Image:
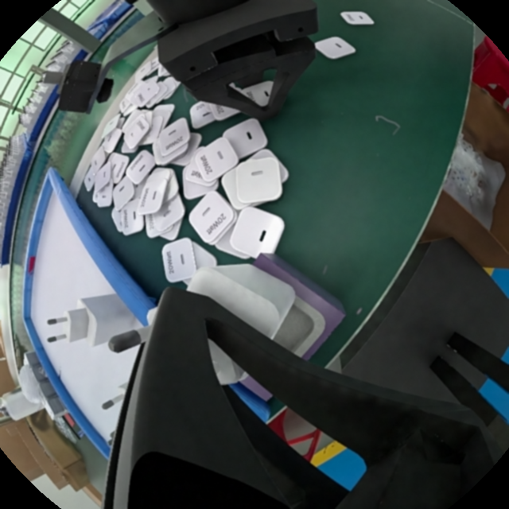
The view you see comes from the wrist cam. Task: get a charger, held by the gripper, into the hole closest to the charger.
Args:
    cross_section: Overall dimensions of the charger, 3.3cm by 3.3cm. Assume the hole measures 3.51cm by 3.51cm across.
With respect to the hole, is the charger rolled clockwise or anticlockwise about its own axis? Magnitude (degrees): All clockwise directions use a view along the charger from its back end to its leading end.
8° anticlockwise
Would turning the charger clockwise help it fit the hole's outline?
Yes.
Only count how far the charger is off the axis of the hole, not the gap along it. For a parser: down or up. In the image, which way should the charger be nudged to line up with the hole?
down
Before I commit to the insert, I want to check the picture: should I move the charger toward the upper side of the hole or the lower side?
Move it toward the lower side in the picture.
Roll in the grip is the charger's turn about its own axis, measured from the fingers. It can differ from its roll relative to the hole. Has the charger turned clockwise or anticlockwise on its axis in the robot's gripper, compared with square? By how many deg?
7° anticlockwise
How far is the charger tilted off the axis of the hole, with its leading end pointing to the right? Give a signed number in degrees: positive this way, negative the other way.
0
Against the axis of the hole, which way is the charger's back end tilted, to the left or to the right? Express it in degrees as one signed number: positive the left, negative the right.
0
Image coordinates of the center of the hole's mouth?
(271, 328)
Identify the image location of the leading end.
(256, 303)
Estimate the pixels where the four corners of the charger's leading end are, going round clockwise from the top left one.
(242, 259), (299, 290), (269, 344), (217, 313)
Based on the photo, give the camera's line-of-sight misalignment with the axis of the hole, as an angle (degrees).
22
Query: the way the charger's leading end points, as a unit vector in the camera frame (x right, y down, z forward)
[0.29, 0.02, 0.96]
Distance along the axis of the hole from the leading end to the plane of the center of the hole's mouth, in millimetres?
2.0 mm
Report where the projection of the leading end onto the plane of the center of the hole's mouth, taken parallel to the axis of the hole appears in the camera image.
(257, 302)
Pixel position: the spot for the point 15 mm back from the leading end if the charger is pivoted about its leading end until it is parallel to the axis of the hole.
(246, 309)
